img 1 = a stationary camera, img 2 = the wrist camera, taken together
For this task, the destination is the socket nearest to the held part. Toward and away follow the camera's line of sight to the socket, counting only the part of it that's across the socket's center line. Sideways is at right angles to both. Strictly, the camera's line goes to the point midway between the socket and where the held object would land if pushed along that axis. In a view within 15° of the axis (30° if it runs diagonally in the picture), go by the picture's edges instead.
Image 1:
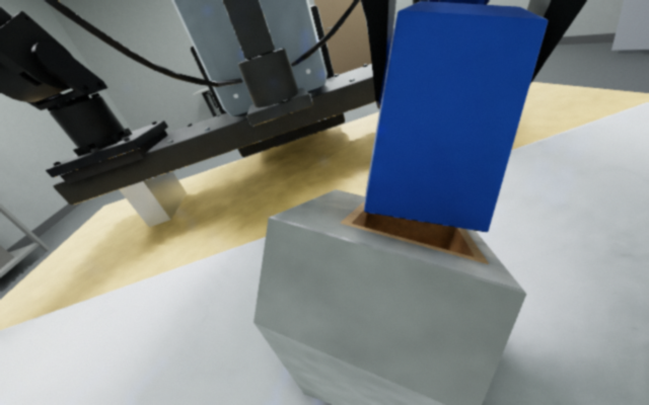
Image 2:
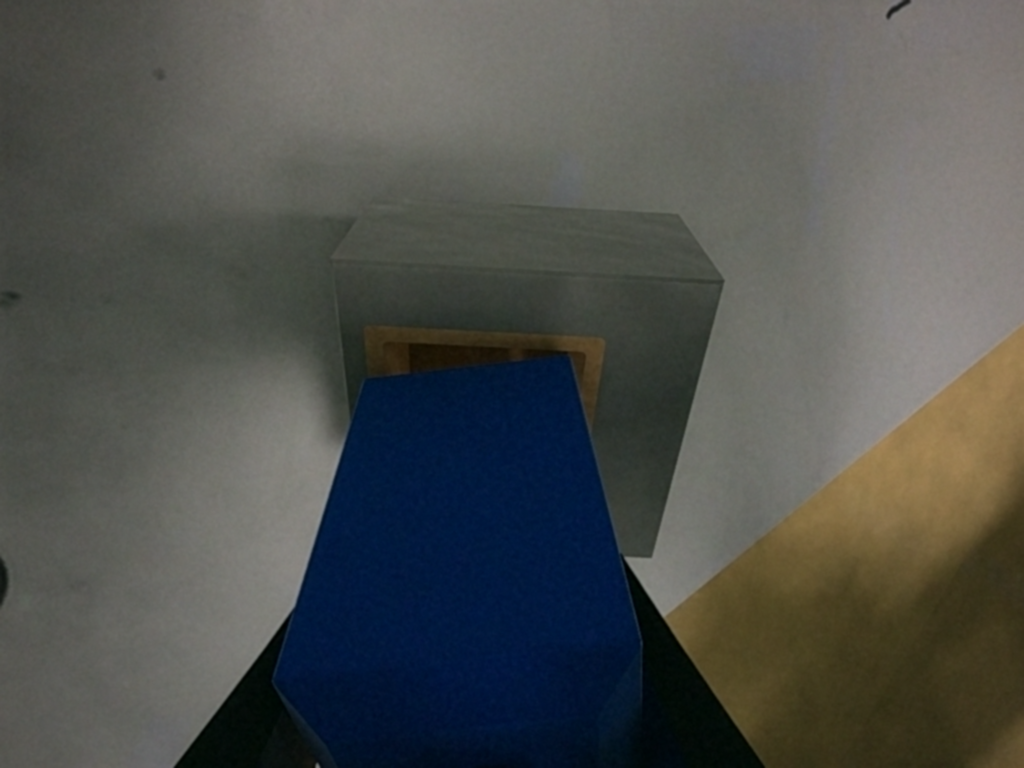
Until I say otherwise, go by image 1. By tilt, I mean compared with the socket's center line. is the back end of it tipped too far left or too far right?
left
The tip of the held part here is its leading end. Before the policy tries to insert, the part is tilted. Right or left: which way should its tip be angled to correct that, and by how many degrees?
Left, 3 degrees
